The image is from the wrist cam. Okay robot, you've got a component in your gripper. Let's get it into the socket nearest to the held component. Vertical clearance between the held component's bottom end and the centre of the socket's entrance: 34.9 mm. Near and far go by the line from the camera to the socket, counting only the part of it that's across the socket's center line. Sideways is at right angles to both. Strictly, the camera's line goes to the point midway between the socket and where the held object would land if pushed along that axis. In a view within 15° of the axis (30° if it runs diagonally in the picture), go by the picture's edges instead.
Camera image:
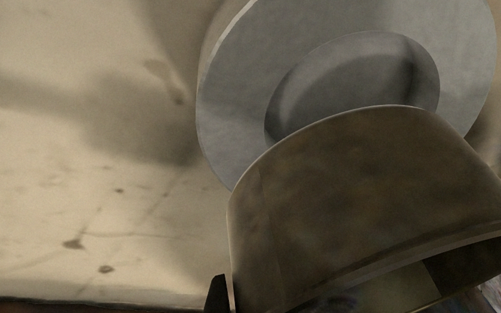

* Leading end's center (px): (341, 185)
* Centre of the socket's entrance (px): (354, 121)
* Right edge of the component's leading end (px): (446, 135)
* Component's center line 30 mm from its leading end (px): (379, 272)
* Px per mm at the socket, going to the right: 2.3
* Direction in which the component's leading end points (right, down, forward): [-0.27, -0.72, 0.64]
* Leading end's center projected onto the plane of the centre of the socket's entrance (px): (314, 127)
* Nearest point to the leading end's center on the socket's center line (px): (390, 176)

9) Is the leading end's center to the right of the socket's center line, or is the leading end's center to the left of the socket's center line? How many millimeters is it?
Left, 16.8 mm

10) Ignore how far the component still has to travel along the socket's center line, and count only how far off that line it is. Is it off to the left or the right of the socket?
left

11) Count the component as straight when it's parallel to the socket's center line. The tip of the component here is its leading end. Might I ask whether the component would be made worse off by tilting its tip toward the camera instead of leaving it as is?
Yes

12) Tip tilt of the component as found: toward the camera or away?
As found, the tip is tilted 11° toward the camera.
